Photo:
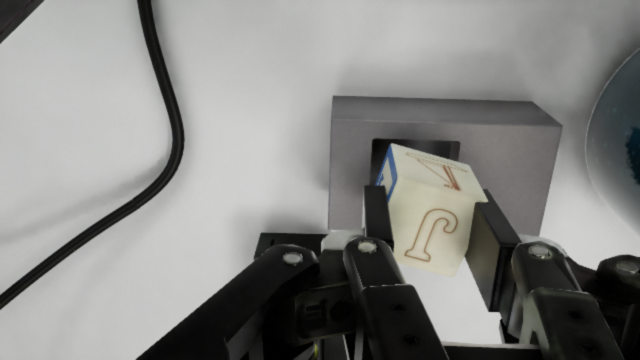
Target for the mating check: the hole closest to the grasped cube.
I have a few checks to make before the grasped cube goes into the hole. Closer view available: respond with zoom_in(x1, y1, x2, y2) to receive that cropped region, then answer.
zoom_in(320, 90, 510, 280)
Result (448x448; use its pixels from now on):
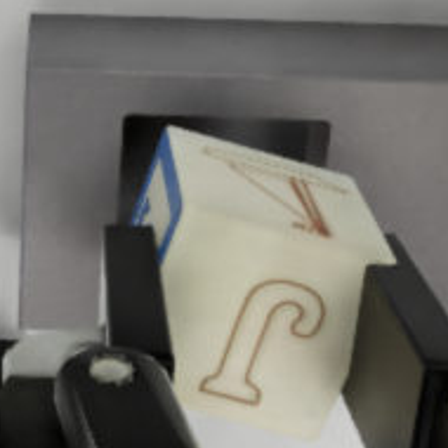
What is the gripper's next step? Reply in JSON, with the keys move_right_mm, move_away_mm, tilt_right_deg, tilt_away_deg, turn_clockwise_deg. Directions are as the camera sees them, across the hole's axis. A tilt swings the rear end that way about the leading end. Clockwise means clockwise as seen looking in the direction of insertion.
{"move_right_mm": -0.1, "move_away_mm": -0.3, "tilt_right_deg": 1, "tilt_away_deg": -1, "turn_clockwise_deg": -15}
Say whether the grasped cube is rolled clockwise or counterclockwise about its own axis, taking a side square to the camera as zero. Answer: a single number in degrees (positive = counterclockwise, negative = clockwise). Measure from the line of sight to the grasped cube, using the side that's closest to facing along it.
-33.6
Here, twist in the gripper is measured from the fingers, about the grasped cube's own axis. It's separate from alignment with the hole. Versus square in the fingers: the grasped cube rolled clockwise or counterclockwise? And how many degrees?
clockwise, 14.8°
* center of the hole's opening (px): [218, 211]
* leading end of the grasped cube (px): [226, 233]
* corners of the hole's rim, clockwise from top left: [123, 113], [332, 120], [307, 302], [112, 295]
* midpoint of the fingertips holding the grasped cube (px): [241, 288]
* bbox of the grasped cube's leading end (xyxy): [105, 122, 353, 337]
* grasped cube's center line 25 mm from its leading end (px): [247, 313]
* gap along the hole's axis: 8 mm
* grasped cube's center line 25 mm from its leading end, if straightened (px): [249, 310]
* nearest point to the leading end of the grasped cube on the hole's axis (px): [224, 232]
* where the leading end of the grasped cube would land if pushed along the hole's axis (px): [219, 212]
